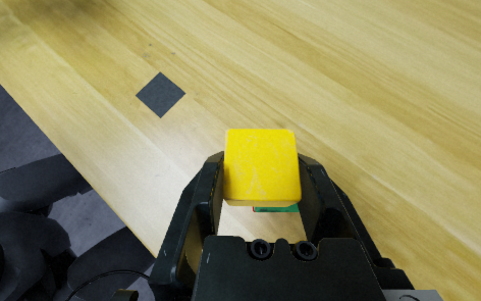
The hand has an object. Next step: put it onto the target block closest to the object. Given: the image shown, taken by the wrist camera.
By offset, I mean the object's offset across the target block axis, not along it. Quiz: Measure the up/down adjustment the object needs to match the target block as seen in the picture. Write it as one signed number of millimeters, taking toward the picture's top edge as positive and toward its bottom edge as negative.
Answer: -5 mm
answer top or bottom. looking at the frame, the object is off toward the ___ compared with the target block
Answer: top
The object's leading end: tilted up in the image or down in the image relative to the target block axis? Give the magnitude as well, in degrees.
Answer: Down, 8 degrees
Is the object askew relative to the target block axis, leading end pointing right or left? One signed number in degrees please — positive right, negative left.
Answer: -2
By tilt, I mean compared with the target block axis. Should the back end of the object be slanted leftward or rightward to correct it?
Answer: It should be slanted leftward.
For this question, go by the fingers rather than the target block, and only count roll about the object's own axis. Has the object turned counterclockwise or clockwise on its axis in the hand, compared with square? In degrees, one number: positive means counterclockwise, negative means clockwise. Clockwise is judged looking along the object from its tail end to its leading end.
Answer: +1
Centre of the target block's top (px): [279, 185]
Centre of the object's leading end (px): [256, 177]
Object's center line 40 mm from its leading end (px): [261, 161]
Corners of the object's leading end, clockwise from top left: [229, 151], [282, 151], [286, 207], [228, 206]
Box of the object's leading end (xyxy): [228, 151, 286, 207]
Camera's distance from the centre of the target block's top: 16.2 cm
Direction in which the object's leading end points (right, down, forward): [0.04, 0.39, 0.92]
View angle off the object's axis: 13 degrees
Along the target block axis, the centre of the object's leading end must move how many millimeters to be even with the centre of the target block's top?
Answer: Unclear when looking along the axis: about 4 to 21 mm. A look from the side would help.
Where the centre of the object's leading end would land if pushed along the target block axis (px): [255, 179]
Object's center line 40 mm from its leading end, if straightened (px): [259, 171]
